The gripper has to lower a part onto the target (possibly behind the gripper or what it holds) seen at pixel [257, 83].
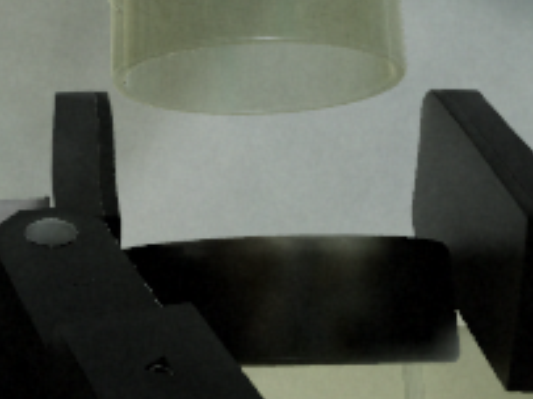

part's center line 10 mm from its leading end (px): [275, 332]
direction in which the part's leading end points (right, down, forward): [-0.02, -0.96, 0.29]

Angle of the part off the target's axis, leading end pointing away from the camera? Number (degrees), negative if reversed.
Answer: -2

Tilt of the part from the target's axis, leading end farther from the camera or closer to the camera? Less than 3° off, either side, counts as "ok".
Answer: ok

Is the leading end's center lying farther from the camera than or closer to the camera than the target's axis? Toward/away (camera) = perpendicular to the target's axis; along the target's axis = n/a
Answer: farther

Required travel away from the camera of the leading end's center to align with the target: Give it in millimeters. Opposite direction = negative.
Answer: -3.1
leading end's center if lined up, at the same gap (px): [265, 248]
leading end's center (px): [270, 251]
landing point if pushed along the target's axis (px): [261, 88]
